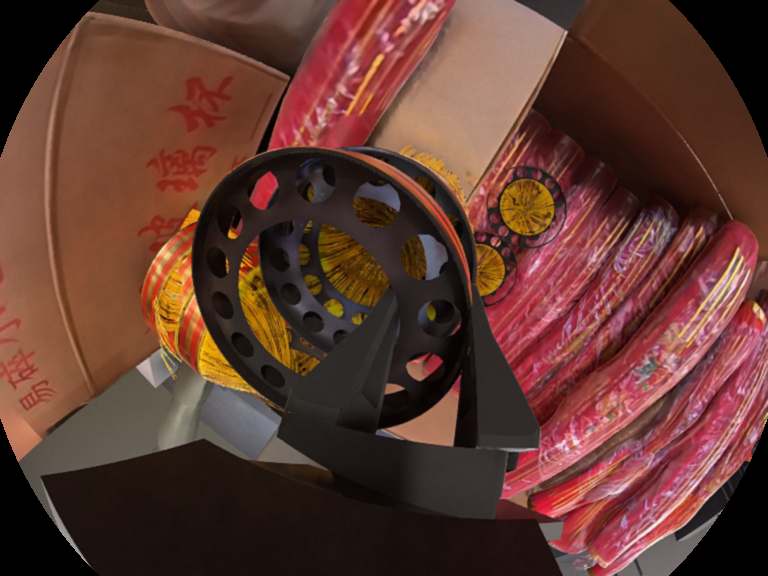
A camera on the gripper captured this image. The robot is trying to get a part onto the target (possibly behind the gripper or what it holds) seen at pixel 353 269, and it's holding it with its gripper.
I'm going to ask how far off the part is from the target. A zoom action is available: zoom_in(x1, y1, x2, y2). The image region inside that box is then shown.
zoom_in(160, 10, 600, 450)
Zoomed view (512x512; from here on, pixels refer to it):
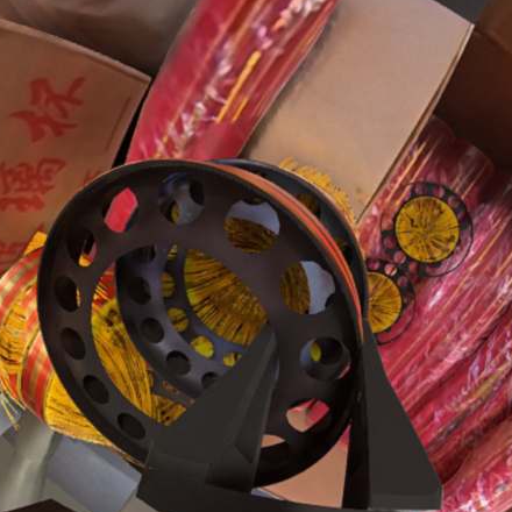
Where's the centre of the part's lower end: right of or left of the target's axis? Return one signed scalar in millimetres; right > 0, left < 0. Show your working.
Leading end at (193, 331), target at (225, 302)
Gap along the axis ≈ 33.9 mm
Pushed straight on, it lands at (217, 309)
Its miss has a component of 8.7 px left
Scale that way ≈ 1.57 px/mm
Offset = 8.7 / 1.57 = 5.5 mm
Final answer: -5.5
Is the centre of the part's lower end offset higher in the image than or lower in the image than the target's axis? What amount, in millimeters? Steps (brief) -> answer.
Leading end at (193, 331), target at (225, 302)
Gap along the axis ≈ 33.9 mm
Pushed straight on, it lands at (217, 309)
Its miss has a component of 7.9 px down in the image
Scale that way ≈ 1.58 px/mm
Offset = 7.9 / 1.58 = 5.0 mm
Final answer: 5.0 mm lower
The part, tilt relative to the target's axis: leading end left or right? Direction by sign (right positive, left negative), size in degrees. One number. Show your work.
Leading end at (193, 331)
30 mm back along its center line: (165, 360)
If it were straight, that would be at (164, 359)
The difference has a component of 0.0 px left
At about 1.98 px/mm, that's 0.0 / 1.98 = 0.0 mm
Its back end leans asin(0.0 / 30) = 0° that way
Final answer: 0
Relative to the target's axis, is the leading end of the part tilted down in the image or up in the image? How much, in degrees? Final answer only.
1° up
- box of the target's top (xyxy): [114, 158, 368, 415]
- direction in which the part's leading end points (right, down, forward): [0.24, -0.39, 0.89]
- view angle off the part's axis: 36°
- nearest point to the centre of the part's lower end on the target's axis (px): (202, 323)
